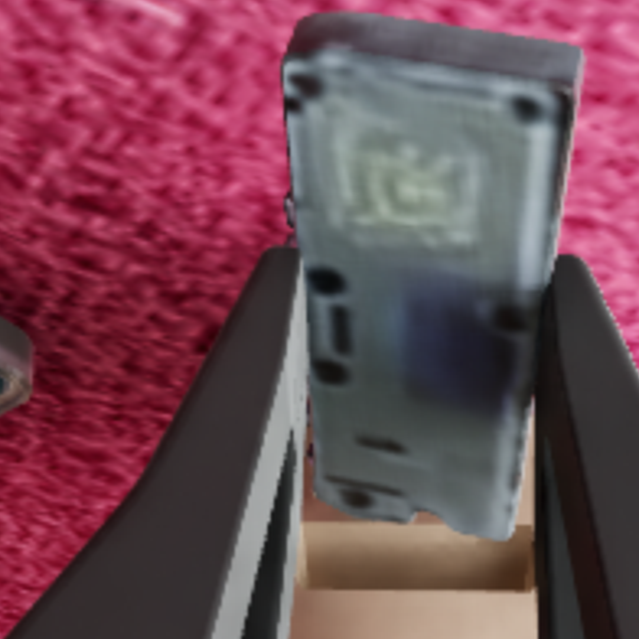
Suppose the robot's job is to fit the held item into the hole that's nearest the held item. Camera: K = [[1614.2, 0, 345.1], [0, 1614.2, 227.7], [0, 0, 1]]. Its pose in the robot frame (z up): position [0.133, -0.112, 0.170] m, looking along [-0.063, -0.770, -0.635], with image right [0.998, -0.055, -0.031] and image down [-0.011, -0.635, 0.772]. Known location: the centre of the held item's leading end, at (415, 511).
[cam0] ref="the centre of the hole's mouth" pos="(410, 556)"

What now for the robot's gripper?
Turn the held item 13° counterclockwise, as seen from its tail end. Shift the held item 0.003 m towards the camera. Then push it straight in.
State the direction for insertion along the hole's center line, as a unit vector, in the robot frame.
[-0.02, -1.00, 0.00]
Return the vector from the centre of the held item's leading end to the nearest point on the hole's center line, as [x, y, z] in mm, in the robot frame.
[-0.4, 0.0, 3.0]
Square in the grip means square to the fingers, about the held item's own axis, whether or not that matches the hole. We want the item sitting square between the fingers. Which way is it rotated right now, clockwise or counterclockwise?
Right now it's rotated clockwise, by 11°.
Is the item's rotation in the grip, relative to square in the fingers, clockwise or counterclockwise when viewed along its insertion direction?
Clockwise
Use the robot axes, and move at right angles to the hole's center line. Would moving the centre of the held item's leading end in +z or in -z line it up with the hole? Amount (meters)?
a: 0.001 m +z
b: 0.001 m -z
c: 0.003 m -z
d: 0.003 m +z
d
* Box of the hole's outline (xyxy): [288, 522, 534, 592]
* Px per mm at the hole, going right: 9.6
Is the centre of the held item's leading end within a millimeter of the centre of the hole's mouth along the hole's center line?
No
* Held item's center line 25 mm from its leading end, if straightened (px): (415, 374)
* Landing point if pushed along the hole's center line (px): (415, 531)
